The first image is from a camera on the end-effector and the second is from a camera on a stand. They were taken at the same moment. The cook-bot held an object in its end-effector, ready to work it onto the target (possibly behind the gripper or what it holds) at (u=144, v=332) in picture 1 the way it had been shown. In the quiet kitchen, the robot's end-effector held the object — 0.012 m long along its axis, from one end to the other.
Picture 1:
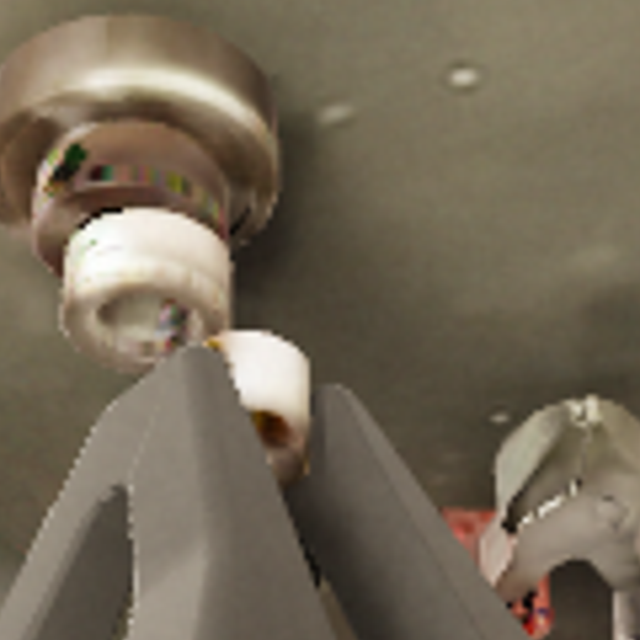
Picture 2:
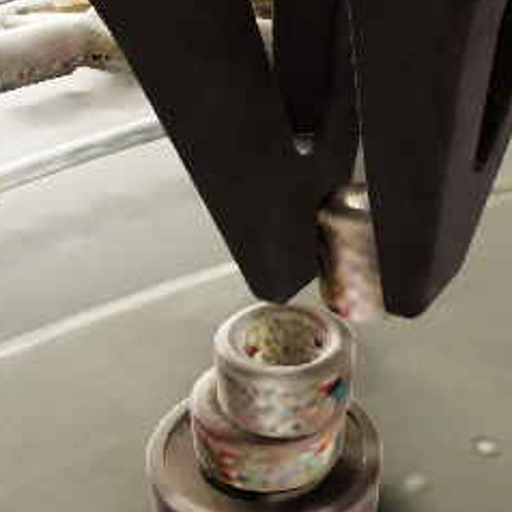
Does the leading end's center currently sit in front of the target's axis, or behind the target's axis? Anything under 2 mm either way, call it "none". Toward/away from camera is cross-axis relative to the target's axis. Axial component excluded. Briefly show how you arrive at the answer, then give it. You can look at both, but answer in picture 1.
Picture 1: leading end at (247, 363), target at (144, 332)
Picture 2: leading end at (369, 298), target at (284, 335)
Let g be the gap along the axis, d the offset away from picture 1's camera, and s the offset to the right in picture 1
s ≈ 9.5 mm
In picture 1 it looks 2.4 mm out along the axis: 0.81 g + 0.58 d - 0.02 s = 2.4
In picture 2 it looks 4.1 mm out along the axis: 0.81 g - 0.58 d + 0.08 s = 4.1
Solving: g = 3.7 mm, d = -0.6 mm
Final answer: none

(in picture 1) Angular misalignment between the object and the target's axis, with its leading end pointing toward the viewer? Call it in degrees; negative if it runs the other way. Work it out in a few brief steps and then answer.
Leading end at (247, 363)
10 mm back along its center line: (241, 452)
If it were straight, that would be at (247, 455)
The difference has a component of 3.0 px toward the viewer
At about 5.87 px/mm, that's 3.0 / 5.87 = 0.5 mm
Its back end leans asin(0.5 / 10) = 3° that way, so its leading end points away from the viewer
Final answer: -3

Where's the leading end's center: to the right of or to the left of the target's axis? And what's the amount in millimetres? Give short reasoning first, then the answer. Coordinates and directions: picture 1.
Leading end at (247, 363), target at (144, 332)
Gap along the axis ≈ 3.7 mm
Pushed straight on, it lands at (247, 331)
Its miss has a component of 103.3 px to the right
Scale that way ≈ 10.82 px/mm
Offset = 103.3 / 10.82 = 9.5 mm
Final answer: Right, 9.5 mm

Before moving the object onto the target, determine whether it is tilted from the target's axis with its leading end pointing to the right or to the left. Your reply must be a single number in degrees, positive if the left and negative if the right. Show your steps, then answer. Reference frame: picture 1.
Leading end at (247, 363)
10 mm back along its center line: (241, 452)
If it were straight, that would be at (247, 455)
The difference has a component of 6.0 px to the left
At about 11.5 px/mm, that's 6.0 / 11.5 = 0.5 mm
Its back end leans asin(0.5 / 10) = 3° that way, so its leading end points to the right
Final answer: -3
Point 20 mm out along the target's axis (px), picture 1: (134, 516)
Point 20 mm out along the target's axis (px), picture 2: (283, 170)
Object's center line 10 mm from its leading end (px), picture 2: (369, 217)
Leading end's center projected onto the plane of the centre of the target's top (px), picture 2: (367, 325)

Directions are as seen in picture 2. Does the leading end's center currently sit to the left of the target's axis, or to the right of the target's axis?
Right

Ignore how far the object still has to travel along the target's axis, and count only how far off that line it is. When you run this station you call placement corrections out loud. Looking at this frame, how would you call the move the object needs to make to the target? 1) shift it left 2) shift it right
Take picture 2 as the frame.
1
